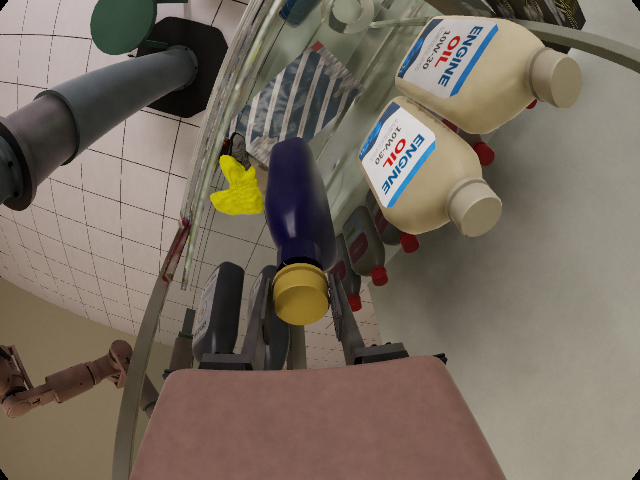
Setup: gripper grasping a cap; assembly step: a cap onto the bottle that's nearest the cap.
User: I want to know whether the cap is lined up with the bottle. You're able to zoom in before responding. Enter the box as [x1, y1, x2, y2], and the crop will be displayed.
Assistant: [240, 230, 340, 330]
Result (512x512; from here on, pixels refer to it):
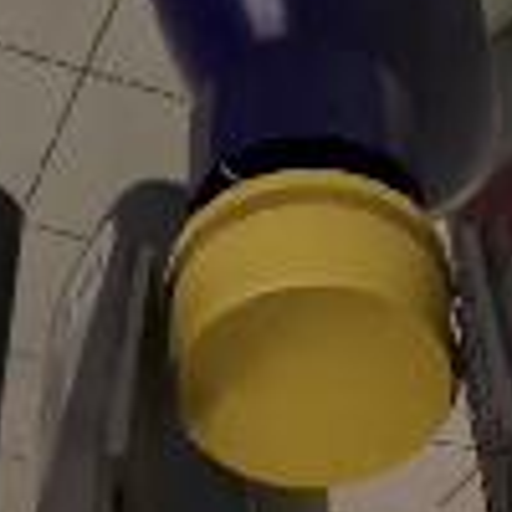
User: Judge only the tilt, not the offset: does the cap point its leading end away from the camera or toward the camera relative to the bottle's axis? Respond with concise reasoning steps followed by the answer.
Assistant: Leading end at (309, 289)
20 mm back along its center line: (313, 371)
If it were straight, that would be at (315, 393)
The difference has a component of 18.4 px toward the camera
At about 3.74 px/mm, that's 18.4 / 3.74 = 4.9 mm
Its rear end leans asin(4.9 / 20) = 14° that way, so its leading end points away from the camera
Final answer: Away
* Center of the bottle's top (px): (306, 217)
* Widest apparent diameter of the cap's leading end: 287 px
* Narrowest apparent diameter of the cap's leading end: 226 px
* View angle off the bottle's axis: 49°
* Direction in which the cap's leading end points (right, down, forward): [-0.09, -0.47, 0.88]
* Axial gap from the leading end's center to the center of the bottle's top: 15.0 mm
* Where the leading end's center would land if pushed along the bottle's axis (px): (305, 218)
